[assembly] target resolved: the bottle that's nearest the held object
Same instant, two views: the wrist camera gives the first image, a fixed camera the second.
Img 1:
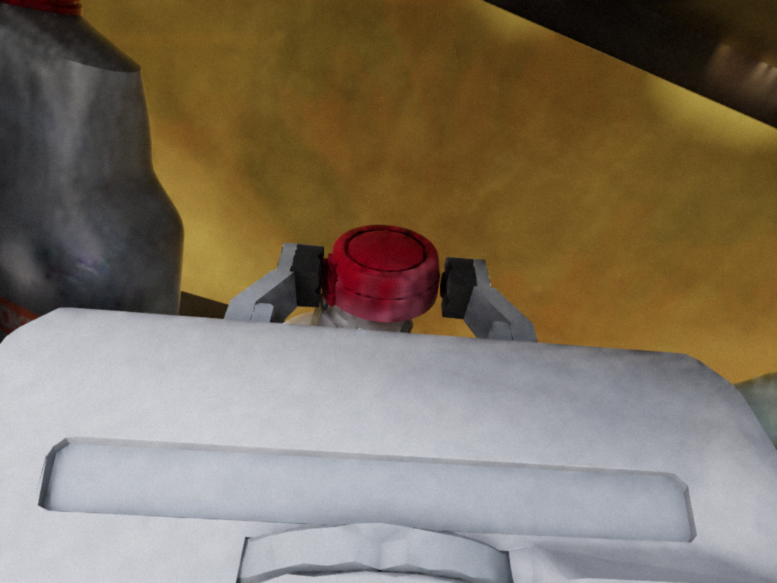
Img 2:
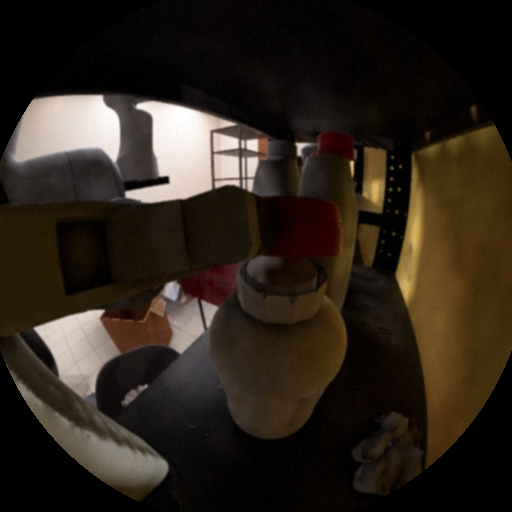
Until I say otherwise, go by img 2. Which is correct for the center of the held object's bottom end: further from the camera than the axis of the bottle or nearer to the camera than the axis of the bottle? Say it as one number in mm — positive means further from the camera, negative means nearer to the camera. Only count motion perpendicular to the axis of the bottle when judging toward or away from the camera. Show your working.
Img 2: lower end at [285, 249], bottle at [282, 267]
Img 1: lower end at [379, 288], bottle at [368, 307]
Let g be the gap along the axis, d the offset away from img 2's camera, and s the offset to the right in img 2
s ≈ 1.2 mm
In img 2 it looks 7.2 mm out along the axis: 0.89 g + 0.45 d = 7.2
In img 1 it looks 1.4 mm across the axis (right is positive): -0.9 d - 0.43 s = 1.4
Solving: g = 9.2 mm, d = -2.1 mm
Answer: -2.1

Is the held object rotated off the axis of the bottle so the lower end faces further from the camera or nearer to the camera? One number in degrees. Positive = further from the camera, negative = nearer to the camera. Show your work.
If it were straight, the held object would be seen about 69° from end-on
It's seen about 84° from end-on
Its top leans 84 - 69 = 15° further from the camera, so its lower end points nearer to the camera
Answer: -15

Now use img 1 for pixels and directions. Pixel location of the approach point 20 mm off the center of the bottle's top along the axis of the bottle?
[384, 266]

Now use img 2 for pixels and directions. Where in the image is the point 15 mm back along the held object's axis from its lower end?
[287, 212]

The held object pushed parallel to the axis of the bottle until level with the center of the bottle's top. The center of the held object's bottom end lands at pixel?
[284, 269]

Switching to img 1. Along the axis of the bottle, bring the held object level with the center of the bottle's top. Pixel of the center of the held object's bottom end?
[372, 306]
